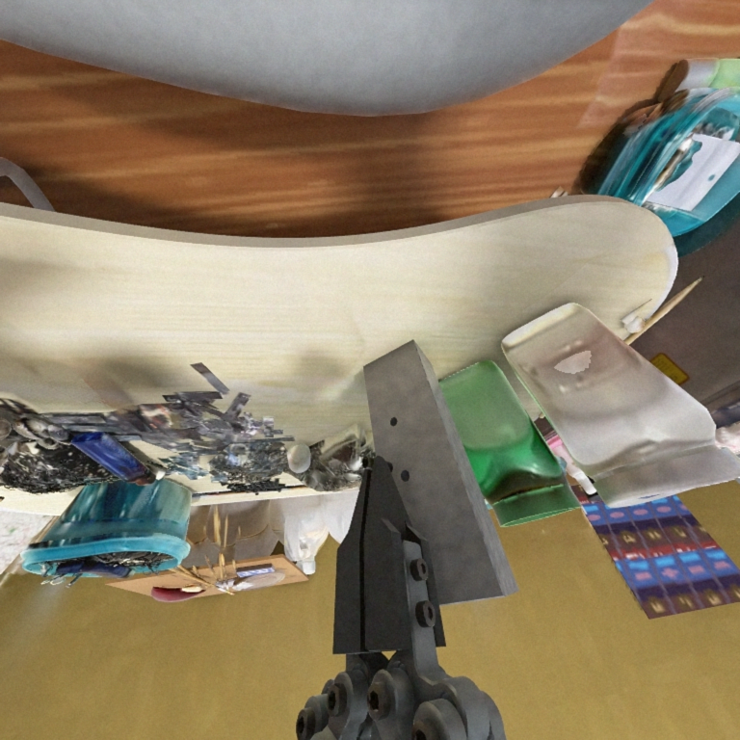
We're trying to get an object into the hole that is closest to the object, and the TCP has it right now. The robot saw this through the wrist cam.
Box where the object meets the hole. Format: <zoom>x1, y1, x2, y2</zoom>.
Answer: <zoom>340, 430, 440, 530</zoom>
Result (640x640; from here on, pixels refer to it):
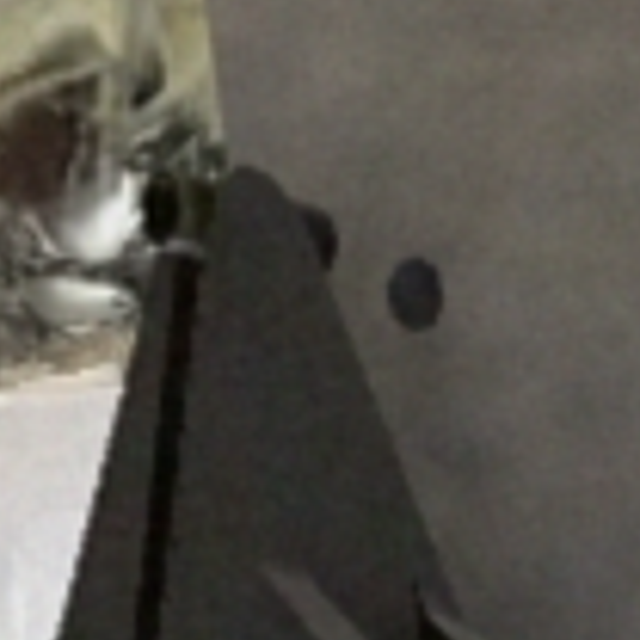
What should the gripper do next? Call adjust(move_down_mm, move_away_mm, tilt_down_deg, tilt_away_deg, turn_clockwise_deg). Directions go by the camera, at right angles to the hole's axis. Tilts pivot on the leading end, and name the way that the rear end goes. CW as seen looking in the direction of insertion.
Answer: adjust(0.0, 0.1, -10, -7, 0)
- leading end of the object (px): (316, 241)
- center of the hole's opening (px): (415, 293)
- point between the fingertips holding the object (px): (230, 153)
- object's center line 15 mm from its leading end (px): (175, 210)
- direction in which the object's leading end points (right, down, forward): [0.69, 0.38, 0.62]
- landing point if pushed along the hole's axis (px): (416, 294)
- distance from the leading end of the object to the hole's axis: 0.0001 m
